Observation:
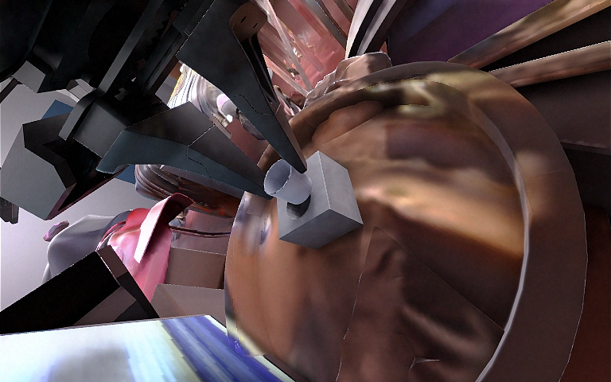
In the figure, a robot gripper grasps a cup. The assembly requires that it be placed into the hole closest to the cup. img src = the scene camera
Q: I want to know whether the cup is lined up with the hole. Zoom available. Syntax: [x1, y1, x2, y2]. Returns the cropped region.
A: [260, 150, 360, 250]
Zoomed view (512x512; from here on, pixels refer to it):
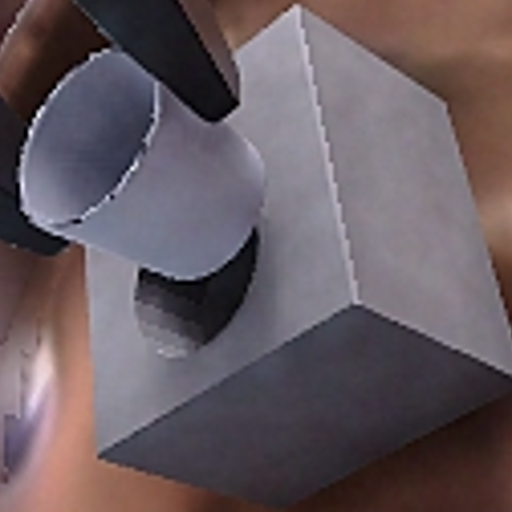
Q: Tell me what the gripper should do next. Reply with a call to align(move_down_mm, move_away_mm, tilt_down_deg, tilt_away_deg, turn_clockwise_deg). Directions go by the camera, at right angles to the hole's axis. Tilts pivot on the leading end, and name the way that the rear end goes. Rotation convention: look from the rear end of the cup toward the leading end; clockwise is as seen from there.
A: align(7.2, 4.4, 4, 3, 0)
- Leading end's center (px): (207,209)
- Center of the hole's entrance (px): (193,269)
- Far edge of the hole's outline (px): (147,245)
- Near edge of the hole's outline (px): (246,295)
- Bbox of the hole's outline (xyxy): [134, 185, 258, 356]
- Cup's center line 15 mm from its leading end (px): (116,153)
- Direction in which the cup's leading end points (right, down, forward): [0.65, 0.40, 0.65]
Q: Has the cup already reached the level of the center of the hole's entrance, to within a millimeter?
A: No
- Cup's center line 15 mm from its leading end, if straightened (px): (108,161)
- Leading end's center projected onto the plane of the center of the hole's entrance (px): (239,224)
